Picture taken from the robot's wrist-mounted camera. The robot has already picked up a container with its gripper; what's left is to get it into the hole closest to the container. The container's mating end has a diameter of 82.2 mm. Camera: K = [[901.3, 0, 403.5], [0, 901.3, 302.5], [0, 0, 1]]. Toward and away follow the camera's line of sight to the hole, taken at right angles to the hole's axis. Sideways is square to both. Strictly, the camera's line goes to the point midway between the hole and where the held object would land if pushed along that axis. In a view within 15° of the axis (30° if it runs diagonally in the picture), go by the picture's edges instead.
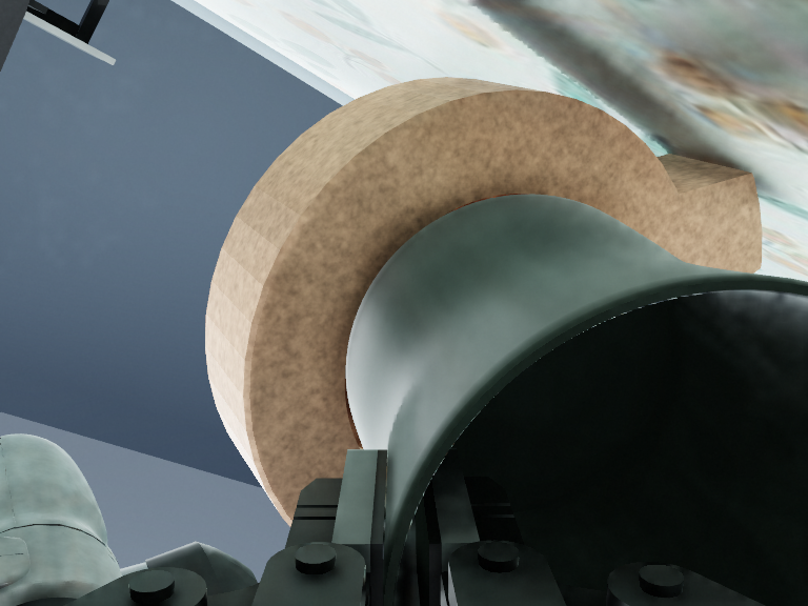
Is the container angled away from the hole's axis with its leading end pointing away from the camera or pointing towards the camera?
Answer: Away

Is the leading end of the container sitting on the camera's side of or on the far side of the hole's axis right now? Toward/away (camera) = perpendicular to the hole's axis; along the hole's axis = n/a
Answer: Camera's side

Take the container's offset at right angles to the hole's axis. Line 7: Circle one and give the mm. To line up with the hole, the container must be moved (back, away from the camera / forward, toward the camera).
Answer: Back, away from the camera, 6 mm
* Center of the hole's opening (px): (497, 356)
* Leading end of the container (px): (515, 362)
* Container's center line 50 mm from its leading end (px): (587, 451)
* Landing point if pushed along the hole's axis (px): (485, 343)
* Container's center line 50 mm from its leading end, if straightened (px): (656, 455)
